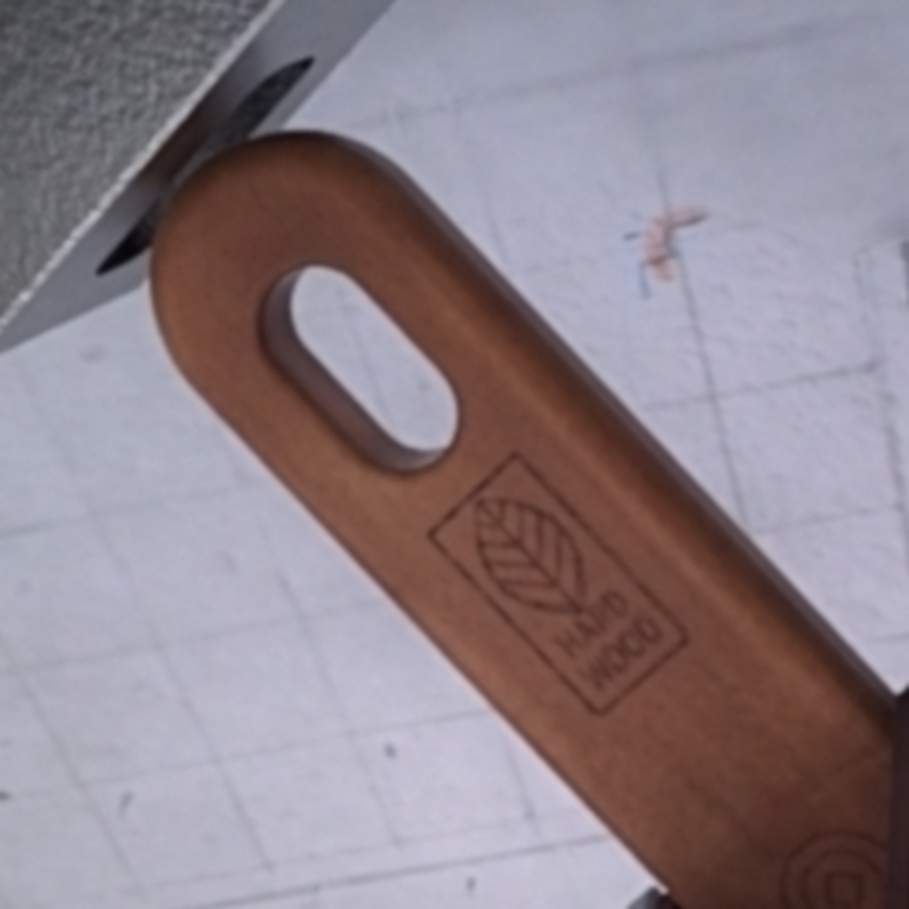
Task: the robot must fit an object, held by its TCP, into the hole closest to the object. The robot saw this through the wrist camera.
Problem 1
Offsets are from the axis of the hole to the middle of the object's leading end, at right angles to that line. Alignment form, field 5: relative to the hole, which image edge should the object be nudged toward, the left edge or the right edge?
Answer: Right edge
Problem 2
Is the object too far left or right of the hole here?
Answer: left
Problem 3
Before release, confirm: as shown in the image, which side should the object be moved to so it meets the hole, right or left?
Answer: Right
